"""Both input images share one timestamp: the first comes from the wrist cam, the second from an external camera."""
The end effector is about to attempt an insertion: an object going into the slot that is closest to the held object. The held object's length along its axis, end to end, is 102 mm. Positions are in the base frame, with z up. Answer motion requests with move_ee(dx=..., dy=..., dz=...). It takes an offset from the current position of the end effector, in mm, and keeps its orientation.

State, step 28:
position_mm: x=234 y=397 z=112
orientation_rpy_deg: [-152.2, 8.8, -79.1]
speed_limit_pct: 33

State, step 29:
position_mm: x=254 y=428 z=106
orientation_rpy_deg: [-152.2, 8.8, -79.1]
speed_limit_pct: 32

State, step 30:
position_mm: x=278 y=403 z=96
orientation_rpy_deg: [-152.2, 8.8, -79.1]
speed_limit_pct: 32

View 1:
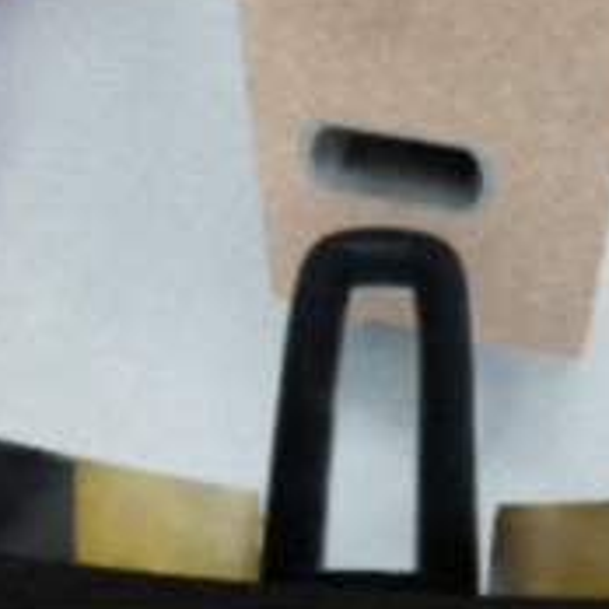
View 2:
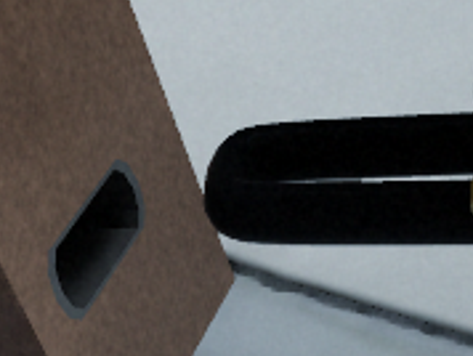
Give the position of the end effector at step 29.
x=254 y=428 z=106
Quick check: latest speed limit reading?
32%
